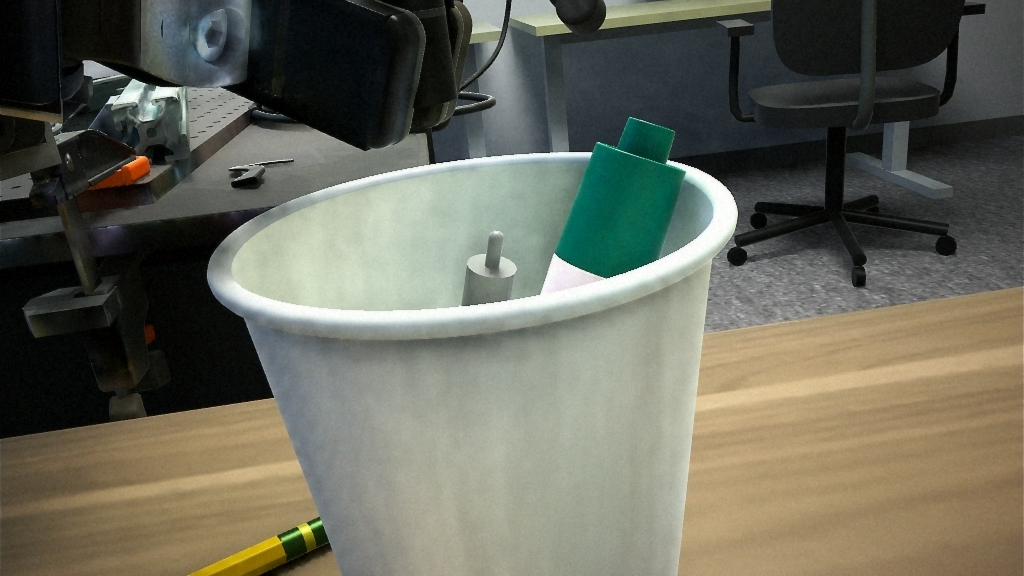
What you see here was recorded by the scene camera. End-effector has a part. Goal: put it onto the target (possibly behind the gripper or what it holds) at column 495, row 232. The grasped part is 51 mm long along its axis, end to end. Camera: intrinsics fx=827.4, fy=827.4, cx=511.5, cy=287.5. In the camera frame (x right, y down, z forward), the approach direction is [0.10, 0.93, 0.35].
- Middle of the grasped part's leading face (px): (420, 101)
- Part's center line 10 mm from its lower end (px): (411, 38)
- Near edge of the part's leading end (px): (419, 107)
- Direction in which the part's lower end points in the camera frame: [0.11, 0.92, 0.37]
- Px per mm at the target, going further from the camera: 1.7
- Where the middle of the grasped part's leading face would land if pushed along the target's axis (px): (439, 239)
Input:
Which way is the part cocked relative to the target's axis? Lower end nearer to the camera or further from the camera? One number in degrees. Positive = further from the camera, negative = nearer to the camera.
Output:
1
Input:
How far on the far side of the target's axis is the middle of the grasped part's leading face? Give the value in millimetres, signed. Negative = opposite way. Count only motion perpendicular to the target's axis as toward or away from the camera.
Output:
-0.4
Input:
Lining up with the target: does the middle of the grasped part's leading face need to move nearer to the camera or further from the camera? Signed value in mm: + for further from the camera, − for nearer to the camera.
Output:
0.4
